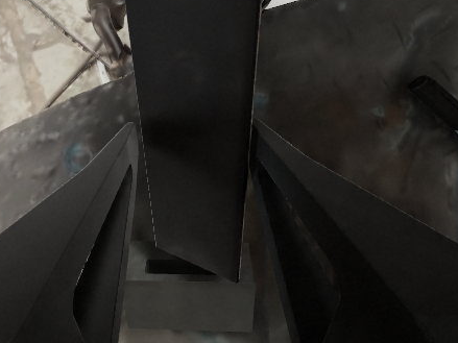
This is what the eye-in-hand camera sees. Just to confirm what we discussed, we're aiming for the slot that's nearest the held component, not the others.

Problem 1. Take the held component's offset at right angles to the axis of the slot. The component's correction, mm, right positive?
-5.0 mm
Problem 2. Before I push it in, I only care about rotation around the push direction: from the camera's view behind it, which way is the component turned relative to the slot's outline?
Clockwise
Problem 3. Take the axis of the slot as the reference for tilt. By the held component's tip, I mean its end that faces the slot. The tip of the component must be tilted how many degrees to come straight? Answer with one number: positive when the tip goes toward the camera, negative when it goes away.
+6°
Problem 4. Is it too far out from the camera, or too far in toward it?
Too far in toward the camera, 11.7 mm.
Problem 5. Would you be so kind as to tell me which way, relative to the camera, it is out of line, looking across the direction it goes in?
Toward the camera
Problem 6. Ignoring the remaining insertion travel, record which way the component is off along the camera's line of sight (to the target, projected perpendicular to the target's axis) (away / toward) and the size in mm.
Toward, 11.7 mm
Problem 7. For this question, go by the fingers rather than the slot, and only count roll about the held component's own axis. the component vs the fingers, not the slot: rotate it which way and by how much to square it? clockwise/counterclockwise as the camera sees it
counterclockwise, 25°
